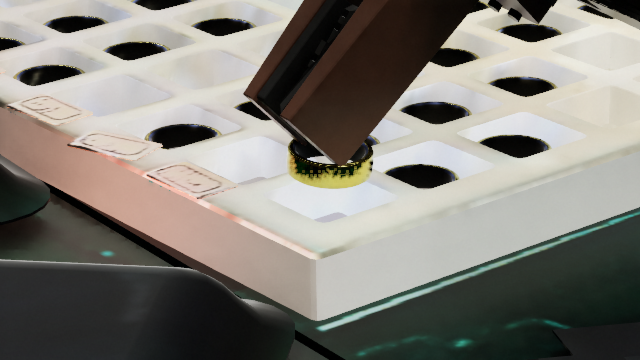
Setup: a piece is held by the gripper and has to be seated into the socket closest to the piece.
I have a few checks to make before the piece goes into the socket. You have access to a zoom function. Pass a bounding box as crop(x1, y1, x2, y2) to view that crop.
crop(190, 60, 460, 330)
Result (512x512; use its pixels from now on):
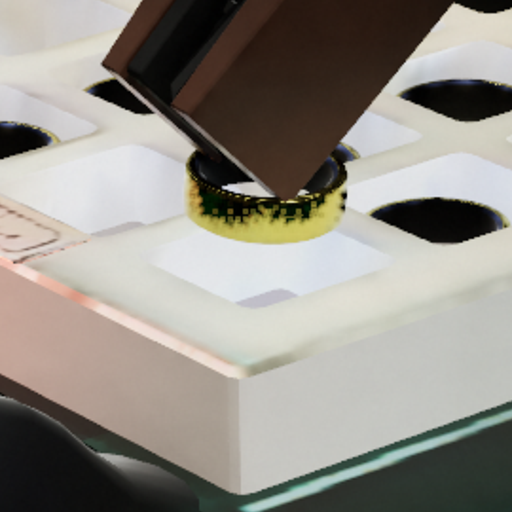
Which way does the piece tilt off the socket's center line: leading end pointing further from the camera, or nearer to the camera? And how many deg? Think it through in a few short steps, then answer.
If it were straight, the piece would be seen about 68° from end-on
It's seen about 65° from end-on
Its top leans 68 - 65 = 3° nearer to the camera, so its leading end points further from the camera
=> further, 3°
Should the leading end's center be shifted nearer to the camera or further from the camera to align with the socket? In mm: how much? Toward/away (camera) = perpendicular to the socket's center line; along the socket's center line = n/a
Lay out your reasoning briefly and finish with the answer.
Leading end at [263, 212], socket at [266, 258]
Gap along the axis ≈ 7.1 mm
Pushed straight in, it lands at [264, 257]
Its miss has a component of 0.4 px further from the camera
Scale that way ≈ 2.64 px/mm
Offset = 0.4 / 2.64 = 0.2 mm
=> nearer, 0.2 mm
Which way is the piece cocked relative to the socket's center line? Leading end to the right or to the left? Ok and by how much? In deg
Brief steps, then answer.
Leading end at [263, 212]
10 mm back along its center line: [267, 148]
If it were straight, that would be at [262, 147]
The difference has a component of 4.9 px to the right
At about 7.0 px/mm, that's 4.9 / 7.0 = 0.7 mm
Its top leans asin(0.7 / 10) = 4° that way, so its leading end points to the left
=> left, 4°
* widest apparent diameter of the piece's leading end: 162 px
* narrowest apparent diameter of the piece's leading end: 67 px
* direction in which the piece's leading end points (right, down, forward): [-0.05, 0.91, 0.42]
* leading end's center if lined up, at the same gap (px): [266, 212]
